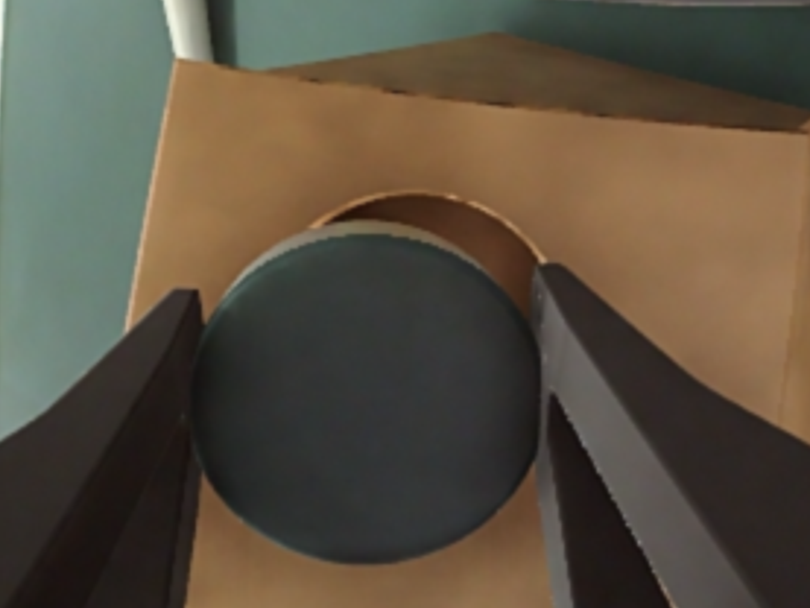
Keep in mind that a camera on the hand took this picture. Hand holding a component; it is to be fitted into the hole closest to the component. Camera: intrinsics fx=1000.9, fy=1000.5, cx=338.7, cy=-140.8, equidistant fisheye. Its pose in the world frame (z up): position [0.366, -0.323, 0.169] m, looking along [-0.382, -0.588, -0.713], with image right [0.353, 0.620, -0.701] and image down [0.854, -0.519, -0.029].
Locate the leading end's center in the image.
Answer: (364, 374)

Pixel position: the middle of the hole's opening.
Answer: (410, 344)

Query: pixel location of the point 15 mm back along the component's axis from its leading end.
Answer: (367, 409)

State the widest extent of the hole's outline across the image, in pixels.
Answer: 318 px

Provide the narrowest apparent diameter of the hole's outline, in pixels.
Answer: 302 px

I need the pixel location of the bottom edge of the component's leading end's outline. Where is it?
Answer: (364, 518)

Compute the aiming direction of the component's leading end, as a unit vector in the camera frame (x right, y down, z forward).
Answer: [0.01, 0.25, 0.97]

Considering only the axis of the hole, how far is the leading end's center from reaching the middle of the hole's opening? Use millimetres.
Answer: Hard to tell from nearly end-on: roughly 4 to 18 mm. A look from the side would settle it.

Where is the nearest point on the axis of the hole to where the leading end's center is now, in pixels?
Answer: (408, 351)

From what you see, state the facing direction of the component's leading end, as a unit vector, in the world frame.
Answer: [-0.15, -0.70, -0.70]

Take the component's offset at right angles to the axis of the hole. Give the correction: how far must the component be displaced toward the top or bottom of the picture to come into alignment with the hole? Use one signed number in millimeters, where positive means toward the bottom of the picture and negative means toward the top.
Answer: -3 mm

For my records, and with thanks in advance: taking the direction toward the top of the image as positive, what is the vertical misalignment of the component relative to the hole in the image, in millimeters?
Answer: -3 mm

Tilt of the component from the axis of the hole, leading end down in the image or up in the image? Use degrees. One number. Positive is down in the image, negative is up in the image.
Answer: -7

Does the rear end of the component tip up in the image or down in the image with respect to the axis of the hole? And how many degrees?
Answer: down, 7°

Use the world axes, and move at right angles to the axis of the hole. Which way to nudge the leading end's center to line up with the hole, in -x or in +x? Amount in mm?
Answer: -x, 1 mm

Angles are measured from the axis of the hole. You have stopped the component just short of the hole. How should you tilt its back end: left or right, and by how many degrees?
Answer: Left, 5°

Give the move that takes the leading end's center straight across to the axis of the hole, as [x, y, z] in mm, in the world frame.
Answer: [-0.9, 4.3, -3.9]

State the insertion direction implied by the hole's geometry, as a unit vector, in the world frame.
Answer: [0.00, -0.67, -0.74]
